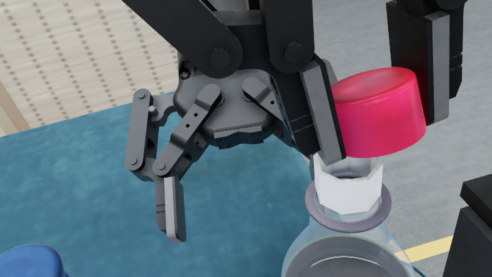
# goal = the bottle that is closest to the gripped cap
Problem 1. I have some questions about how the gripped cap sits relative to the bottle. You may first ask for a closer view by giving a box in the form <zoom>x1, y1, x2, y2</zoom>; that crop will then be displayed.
<zoom>270, 50, 470, 250</zoom>
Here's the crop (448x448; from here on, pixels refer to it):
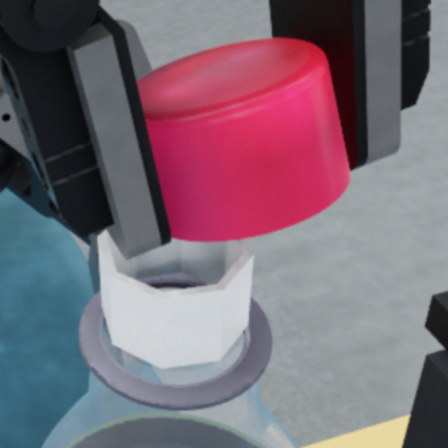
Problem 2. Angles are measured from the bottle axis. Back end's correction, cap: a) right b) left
a
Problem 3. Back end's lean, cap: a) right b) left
b
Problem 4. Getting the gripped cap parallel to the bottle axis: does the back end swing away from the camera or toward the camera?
Toward
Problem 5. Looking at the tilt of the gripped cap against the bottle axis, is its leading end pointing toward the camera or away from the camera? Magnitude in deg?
13 degrees toward
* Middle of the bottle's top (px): x=173, y=245
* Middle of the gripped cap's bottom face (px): x=243, y=191
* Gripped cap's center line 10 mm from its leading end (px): x=228, y=131
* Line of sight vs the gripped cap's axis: 65 degrees
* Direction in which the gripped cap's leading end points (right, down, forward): [0.33, 0.88, 0.34]
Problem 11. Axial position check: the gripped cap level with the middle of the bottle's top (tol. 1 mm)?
No
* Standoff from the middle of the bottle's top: 0.0112 m
